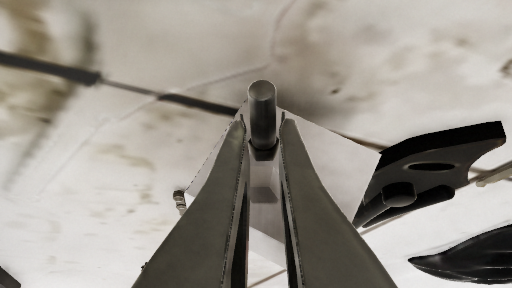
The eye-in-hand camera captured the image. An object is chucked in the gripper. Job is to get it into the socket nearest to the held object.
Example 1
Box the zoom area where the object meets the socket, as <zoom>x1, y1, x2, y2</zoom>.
<zoom>170, 70, 340, 240</zoom>
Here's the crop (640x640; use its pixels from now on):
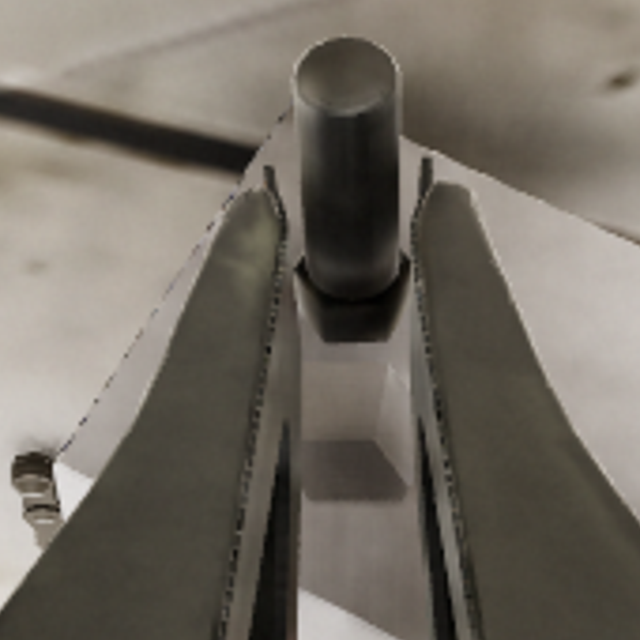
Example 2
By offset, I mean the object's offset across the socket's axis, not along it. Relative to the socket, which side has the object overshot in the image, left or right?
Left
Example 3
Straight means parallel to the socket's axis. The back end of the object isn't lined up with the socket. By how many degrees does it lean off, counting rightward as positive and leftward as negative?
-6°
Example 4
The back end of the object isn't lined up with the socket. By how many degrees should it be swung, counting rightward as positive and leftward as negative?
+6°
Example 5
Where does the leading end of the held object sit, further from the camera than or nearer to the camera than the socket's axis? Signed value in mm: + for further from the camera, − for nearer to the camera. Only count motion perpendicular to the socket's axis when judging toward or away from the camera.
5.9
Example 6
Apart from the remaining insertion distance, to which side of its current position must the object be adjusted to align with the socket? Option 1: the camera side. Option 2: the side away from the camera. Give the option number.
1
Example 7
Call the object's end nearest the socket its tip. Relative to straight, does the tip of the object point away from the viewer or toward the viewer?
toward
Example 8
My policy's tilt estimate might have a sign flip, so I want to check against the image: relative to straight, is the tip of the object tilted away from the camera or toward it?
The tip is tilted toward the camera.
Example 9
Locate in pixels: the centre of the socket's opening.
(350, 431)
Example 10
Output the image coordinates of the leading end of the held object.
(354, 304)
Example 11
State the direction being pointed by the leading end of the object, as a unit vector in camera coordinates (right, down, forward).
[0.04, 0.59, 0.81]
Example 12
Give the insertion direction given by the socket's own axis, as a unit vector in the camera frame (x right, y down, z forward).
[-0.05, 0.49, 0.87]
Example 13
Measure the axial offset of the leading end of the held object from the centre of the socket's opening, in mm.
14.9 mm
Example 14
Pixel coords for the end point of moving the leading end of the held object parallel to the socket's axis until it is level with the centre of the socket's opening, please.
(344, 375)
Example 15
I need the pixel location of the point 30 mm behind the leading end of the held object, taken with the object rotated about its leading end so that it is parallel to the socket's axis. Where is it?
(380, 120)
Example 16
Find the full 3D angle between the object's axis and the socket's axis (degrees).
9 deg
